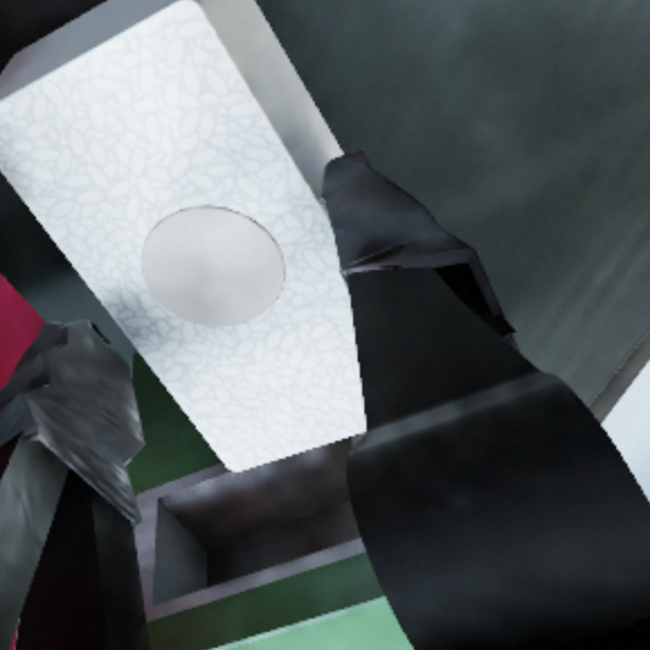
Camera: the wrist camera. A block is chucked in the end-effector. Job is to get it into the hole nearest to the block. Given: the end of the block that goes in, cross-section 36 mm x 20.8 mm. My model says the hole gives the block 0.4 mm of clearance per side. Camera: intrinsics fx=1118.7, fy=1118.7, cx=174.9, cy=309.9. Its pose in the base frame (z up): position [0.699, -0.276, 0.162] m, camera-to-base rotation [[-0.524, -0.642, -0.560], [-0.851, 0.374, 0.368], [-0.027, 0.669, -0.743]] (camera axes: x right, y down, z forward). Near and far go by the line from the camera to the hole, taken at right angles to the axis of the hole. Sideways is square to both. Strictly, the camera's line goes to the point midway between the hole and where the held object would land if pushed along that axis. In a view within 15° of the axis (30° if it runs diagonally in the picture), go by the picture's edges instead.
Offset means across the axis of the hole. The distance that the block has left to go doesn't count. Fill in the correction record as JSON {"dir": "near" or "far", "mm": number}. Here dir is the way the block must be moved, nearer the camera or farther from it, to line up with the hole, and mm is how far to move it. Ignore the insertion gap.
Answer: {"dir": "near", "mm": 2}
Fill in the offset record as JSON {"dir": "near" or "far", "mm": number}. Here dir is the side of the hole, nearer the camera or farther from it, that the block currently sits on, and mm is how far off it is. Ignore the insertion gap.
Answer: {"dir": "far", "mm": 2}
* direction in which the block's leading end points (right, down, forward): [0.53, 0.73, 0.43]
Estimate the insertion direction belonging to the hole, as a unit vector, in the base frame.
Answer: [-1.00, 0.00, 0.00]
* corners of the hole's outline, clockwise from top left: (157, 498), (350, 427), (363, 537), (152, 606)
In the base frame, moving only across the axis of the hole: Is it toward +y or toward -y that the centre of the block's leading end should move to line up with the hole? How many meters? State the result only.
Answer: 0.019 m +y
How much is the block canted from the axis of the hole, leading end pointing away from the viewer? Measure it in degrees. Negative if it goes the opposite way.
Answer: -8
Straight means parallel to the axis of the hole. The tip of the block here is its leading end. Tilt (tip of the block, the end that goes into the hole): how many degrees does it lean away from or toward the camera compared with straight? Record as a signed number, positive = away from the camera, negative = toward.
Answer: -8°
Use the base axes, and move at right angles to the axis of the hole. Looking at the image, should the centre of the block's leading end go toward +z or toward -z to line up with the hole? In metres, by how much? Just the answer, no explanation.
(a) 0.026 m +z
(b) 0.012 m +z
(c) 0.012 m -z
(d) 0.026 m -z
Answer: b
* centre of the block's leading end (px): (337, 398)
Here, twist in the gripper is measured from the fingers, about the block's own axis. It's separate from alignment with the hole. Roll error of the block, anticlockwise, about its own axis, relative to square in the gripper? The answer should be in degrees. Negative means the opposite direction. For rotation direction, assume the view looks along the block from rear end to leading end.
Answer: -6
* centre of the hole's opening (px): (251, 516)
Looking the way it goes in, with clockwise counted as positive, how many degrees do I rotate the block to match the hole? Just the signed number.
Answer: -5
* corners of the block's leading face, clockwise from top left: (249, 391), (441, 321), (443, 408), (233, 476)
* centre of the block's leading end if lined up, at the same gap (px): (233, 496)
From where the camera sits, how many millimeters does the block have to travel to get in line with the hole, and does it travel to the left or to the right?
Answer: 22 mm, to the left
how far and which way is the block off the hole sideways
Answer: 22 mm right
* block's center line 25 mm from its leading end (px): (259, 282)
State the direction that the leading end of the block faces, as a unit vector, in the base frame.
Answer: [-0.99, -0.02, 0.15]
